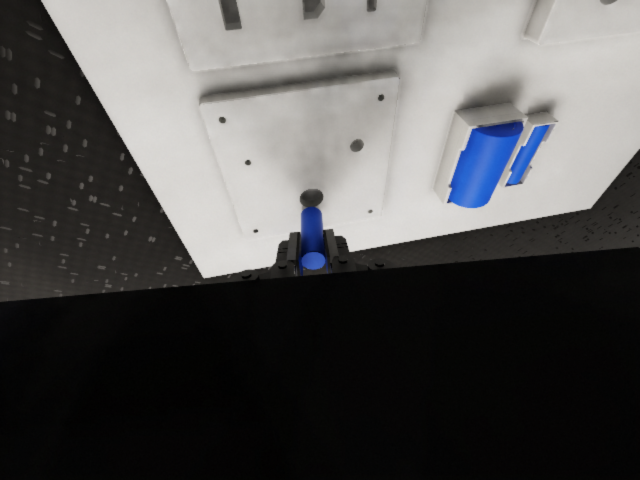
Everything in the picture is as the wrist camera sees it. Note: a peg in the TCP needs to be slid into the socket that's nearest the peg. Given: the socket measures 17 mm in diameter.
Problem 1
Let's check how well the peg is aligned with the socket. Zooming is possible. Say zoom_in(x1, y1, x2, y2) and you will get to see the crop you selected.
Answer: zoom_in(230, 170, 360, 300)
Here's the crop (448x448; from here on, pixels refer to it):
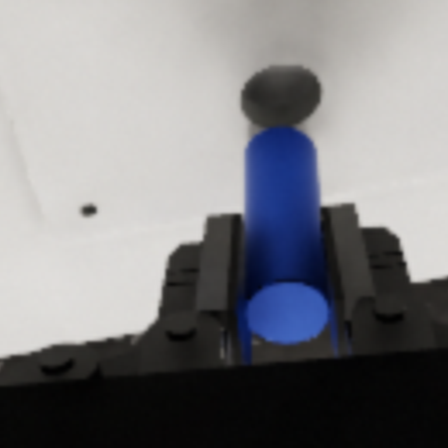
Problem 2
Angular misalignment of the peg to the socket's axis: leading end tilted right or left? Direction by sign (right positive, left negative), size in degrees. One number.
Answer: +6
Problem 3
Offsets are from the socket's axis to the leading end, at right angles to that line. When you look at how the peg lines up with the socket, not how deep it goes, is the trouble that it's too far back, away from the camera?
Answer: Yes
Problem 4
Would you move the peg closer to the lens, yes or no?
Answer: Yes
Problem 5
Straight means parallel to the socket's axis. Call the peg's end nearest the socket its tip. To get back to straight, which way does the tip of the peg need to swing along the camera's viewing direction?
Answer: Toward the camera
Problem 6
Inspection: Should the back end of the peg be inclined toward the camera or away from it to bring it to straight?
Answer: The back end should be inclined 11° away from the camera.
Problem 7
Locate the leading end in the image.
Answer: [280, 156]
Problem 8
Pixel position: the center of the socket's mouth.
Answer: [281, 97]
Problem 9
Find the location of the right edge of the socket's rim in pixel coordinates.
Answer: [321, 87]
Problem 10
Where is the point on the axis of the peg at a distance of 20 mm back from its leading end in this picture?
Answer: [283, 213]
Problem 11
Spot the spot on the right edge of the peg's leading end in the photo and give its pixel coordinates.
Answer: [316, 149]
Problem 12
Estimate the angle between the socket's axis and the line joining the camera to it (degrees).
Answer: 42
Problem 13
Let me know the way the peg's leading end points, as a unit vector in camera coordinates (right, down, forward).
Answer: [-0.05, -0.63, 0.77]
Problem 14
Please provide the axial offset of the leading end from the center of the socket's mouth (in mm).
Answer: 5.7
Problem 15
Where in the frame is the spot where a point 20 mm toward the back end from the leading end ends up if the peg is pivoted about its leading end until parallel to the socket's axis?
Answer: [297, 224]
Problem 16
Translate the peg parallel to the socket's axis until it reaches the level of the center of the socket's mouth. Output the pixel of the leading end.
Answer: [276, 138]
